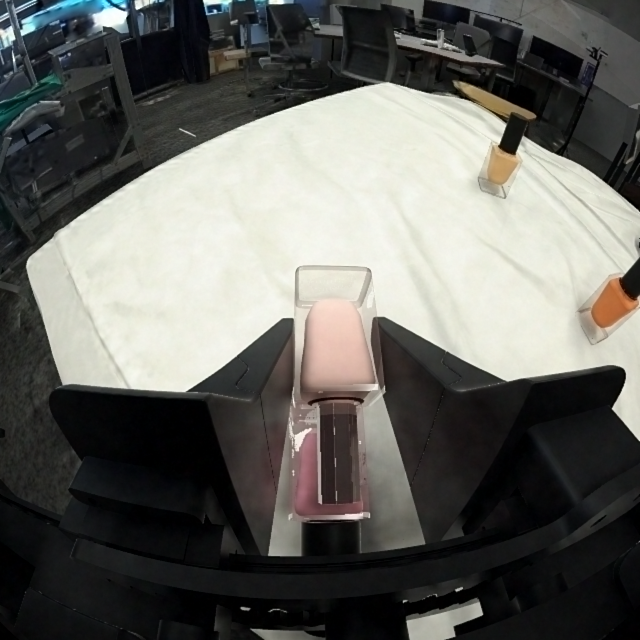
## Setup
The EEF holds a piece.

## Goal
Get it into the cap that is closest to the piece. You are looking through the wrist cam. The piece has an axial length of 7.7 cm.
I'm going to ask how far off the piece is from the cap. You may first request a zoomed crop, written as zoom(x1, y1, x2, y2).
zoom(240, 340, 450, 550)
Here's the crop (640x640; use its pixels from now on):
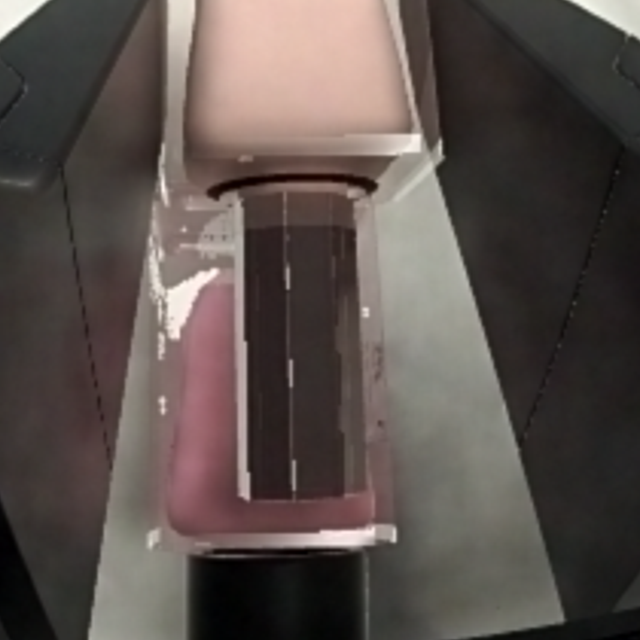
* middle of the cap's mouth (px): [275, 551]
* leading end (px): [302, 494]
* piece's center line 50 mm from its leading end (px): [287, 33]
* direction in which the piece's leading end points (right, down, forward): [0.02, 0.90, -0.44]
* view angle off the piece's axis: 83°
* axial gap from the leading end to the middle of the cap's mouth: 5.6 mm
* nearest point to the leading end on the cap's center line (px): [274, 495]
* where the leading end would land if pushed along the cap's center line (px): [303, 547]
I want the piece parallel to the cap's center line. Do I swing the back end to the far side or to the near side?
far side
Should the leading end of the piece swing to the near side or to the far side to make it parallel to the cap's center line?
near side
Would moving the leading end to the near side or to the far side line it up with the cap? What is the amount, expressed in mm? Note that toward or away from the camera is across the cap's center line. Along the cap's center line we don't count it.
Unclear from this view: somewhere between 11.0 mm to the near side and 11.0 mm to the far side. A closer look or another angle would help.
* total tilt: 7°
